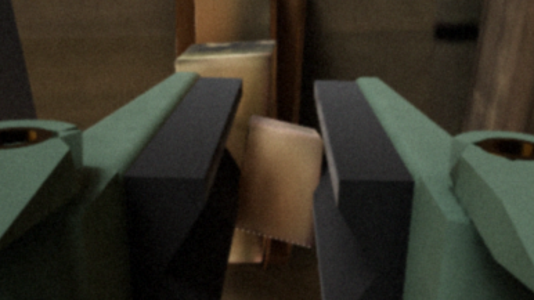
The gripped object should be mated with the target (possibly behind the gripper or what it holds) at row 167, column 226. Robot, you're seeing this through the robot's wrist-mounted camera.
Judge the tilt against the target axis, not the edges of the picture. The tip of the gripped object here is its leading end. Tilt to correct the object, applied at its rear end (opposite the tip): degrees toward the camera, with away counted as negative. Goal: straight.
-14°
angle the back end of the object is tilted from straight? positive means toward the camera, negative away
+14°
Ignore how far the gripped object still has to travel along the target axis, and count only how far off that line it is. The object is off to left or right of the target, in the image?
Right
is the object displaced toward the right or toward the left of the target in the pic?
toward the right
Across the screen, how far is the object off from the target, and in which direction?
10.5 mm to the right
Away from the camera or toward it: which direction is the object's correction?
Away from the camera.
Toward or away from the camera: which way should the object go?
Away from the camera
